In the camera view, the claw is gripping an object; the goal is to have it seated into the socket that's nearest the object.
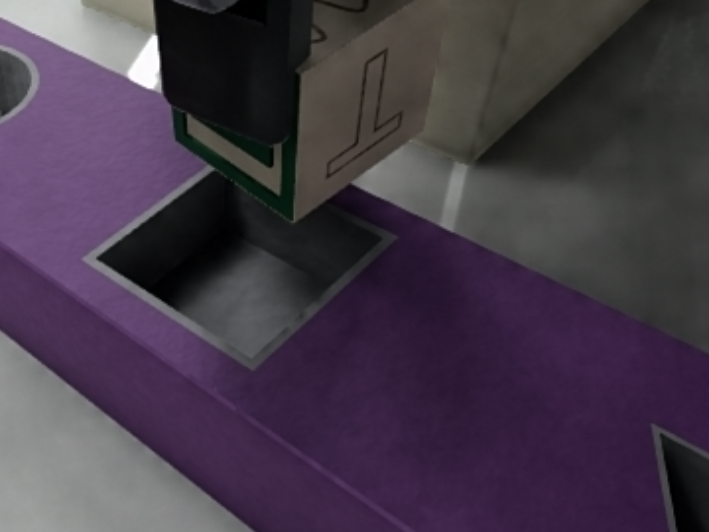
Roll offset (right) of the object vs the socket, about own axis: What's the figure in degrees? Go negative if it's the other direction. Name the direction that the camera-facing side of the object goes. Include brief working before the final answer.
Across its lower end, its midline runs from [237, 99] to [359, 177]
Matched to the socket, that would run from [229, 105] to [367, 171]
So it's rolled about 8° left
Answer: -8

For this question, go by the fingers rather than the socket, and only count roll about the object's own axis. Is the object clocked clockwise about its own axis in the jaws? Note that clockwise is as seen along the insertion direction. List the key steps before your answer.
Across its lower end, its midline runs from [237, 99] to [359, 177]
Square in the fingers, that would run from [226, 108] to [370, 167]
So it's rolled about 12° clockwise
Answer: yes

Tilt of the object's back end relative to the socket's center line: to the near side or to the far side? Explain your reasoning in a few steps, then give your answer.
If it were straight, the object would be seen about 54° from end-on
It's seen about 49° from end-on
Its back end leans 54 - 49 = 5° to the near side, so its lower end points to the far side
Answer: near side

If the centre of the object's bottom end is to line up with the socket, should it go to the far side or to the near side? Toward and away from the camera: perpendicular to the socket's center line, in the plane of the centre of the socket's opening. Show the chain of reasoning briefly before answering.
Lower end at [295, 136], socket at [237, 248]
Gap along the axis ≈ 10.9 mm
Pushed straight in, it lands at [289, 185]
Its miss has a component of 65.2 px to the far side
Scale that way ≈ 3.76 px/mm
Offset = 65.2 / 3.76 = 17.3 mm
Answer: near side

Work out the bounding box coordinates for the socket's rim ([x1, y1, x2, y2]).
[95, 159, 383, 359]

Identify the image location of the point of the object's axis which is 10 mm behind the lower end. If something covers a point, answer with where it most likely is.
[297, 89]

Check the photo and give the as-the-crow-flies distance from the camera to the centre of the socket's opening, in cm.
14.7 cm

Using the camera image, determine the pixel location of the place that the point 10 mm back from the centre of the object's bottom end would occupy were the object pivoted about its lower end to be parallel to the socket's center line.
[300, 86]
